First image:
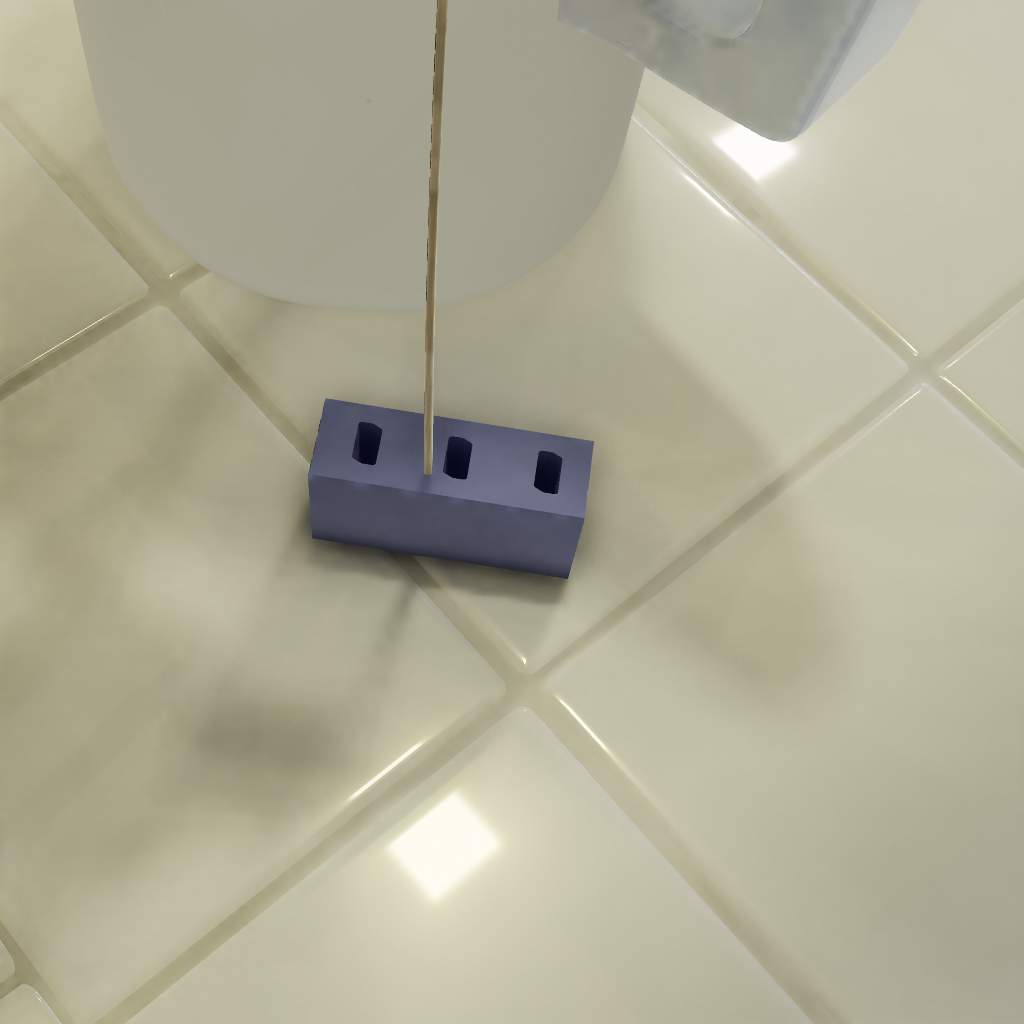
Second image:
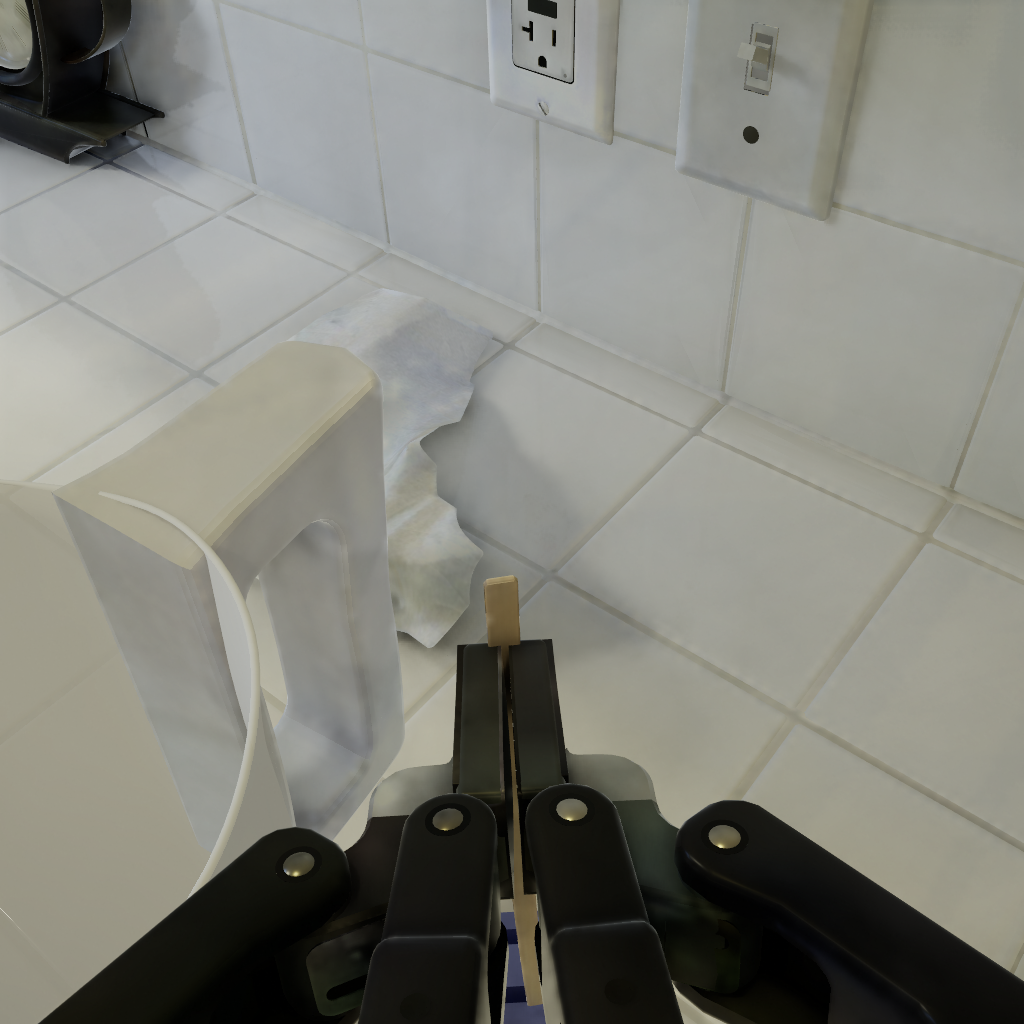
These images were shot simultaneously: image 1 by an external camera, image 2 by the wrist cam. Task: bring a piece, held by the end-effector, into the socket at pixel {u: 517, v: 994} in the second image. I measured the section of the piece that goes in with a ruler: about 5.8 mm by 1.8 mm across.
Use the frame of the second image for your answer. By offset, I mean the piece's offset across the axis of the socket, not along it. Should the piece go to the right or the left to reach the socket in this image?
The left

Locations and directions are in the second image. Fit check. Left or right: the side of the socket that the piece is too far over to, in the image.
Right

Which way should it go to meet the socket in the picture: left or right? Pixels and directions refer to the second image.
Left

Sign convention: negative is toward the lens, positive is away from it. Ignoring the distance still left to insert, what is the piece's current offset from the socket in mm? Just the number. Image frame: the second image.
-4.7

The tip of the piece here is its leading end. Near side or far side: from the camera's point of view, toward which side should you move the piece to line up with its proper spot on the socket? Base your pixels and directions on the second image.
Far side

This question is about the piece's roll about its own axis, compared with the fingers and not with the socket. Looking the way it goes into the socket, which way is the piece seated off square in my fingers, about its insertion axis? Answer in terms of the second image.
Counterclockwise

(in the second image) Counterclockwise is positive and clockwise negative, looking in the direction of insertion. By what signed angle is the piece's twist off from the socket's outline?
+6°

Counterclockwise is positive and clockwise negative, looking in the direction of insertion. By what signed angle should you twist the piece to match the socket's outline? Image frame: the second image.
-6°

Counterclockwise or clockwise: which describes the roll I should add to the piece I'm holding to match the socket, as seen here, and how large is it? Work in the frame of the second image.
Clockwise, 6°.
